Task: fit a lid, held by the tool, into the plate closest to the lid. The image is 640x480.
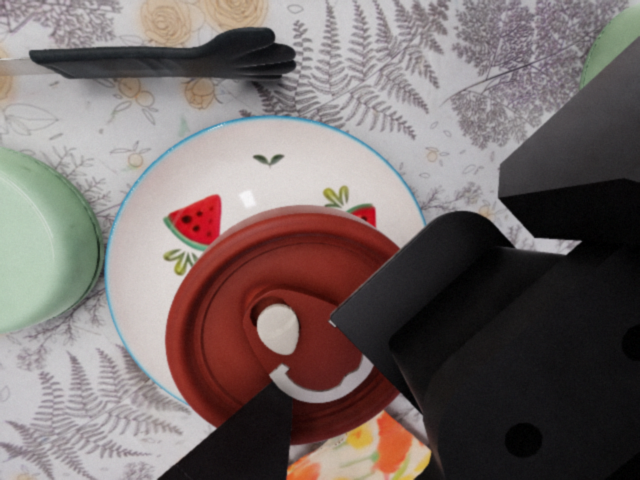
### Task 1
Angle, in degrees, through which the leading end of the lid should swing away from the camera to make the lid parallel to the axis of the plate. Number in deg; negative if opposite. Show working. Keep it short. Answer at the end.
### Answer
If it were straight, the lid would be seen about 30° from end-on
It's seen about 33° from end-on
Its back end leans 33 - 30 = 3° away from the camera, so its leading end points toward the camera
Answer: 3

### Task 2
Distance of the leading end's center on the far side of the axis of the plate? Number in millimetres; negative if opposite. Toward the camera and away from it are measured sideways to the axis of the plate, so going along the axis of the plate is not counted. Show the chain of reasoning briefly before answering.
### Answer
Leading end at [304, 319], plate at [285, 288]
Gap along the axis ≈ 33.2 mm
Pushed straight in, it lands at [300, 293]
Its miss has a component of 6.9 px away from the camera
Scale that way ≈ 1.46 px/mm
Offset = 6.9 / 1.46 = 4.7 mm
Answer: 4.7

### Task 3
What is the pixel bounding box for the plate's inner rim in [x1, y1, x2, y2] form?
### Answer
[108, 121, 429, 421]

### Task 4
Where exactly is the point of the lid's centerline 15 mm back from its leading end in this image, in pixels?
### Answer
[307, 338]

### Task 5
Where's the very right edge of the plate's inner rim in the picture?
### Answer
[430, 273]

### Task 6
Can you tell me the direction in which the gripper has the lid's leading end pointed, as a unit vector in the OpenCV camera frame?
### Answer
[-0.16, -0.25, 0.96]

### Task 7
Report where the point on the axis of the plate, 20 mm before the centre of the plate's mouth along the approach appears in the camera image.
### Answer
[285, 302]

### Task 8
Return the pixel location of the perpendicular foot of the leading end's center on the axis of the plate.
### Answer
[285, 313]

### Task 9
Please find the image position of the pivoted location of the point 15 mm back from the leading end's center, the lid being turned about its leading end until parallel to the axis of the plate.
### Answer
[307, 336]
